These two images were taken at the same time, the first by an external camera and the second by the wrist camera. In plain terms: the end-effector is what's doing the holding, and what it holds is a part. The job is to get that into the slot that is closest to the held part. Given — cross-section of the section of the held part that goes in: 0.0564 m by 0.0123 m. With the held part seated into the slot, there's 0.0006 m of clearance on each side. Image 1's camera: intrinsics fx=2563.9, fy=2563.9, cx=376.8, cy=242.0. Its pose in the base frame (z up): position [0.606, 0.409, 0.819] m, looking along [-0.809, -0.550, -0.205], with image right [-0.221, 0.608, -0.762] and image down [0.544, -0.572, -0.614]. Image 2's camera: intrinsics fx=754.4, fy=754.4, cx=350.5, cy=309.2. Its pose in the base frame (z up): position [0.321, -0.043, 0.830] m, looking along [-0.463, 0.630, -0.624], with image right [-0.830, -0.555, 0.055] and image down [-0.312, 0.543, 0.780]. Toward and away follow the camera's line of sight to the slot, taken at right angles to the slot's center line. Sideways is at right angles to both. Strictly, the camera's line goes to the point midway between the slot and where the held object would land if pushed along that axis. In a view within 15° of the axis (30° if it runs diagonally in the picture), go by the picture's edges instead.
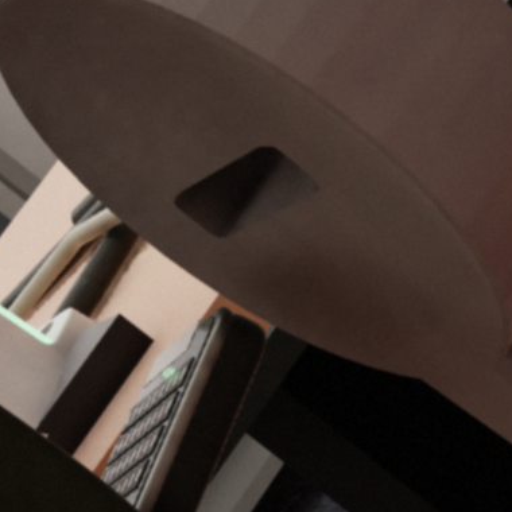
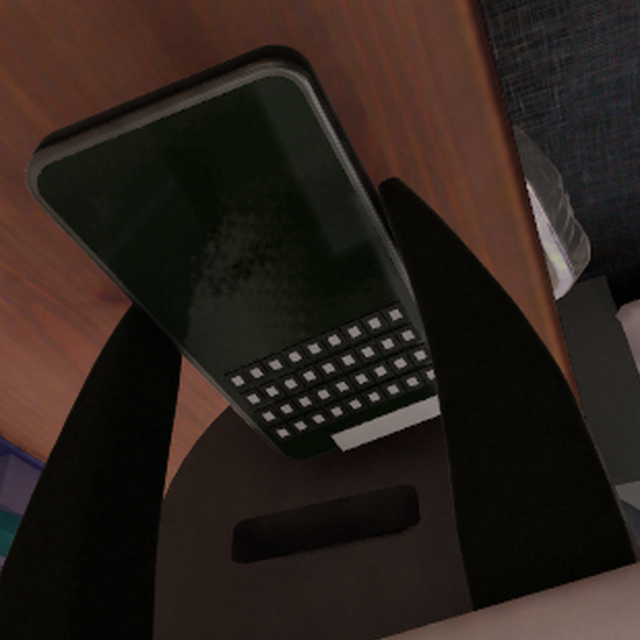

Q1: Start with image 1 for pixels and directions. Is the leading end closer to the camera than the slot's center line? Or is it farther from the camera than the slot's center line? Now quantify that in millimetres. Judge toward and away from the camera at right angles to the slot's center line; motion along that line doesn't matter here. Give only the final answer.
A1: 28.9 mm farther

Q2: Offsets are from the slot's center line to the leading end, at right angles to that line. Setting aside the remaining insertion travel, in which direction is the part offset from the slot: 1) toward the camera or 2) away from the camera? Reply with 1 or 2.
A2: 2

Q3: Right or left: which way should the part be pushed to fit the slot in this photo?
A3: It should be pushed to the left.

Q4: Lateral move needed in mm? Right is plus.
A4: -11.4 mm

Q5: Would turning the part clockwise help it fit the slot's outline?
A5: Yes.

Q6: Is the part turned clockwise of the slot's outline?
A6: No.

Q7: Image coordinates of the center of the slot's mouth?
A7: [242, 194]

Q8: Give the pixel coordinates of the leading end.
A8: [211, 340]

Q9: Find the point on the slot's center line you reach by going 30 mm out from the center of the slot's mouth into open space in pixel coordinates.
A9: [155, 316]

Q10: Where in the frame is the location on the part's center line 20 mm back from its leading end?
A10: [174, 429]

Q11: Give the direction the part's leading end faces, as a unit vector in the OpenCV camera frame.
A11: [0.34, -0.85, 0.40]

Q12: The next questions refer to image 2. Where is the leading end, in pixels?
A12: [381, 422]

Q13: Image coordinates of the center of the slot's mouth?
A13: [322, 524]

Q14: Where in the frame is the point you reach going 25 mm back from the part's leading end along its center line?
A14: [337, 364]

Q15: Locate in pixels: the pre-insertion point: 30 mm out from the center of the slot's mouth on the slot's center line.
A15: [273, 483]

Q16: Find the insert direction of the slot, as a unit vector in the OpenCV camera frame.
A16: [0.38, 0.56, 0.74]

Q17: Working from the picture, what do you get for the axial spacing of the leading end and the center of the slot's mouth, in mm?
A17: 18.5

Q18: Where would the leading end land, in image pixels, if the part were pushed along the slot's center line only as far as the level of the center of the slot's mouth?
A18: [404, 451]

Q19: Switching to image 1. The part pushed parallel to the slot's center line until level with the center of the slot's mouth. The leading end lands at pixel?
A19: [261, 268]

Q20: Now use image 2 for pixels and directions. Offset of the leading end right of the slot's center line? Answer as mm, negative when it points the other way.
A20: 31.0

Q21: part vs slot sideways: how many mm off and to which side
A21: 31.0 mm, right
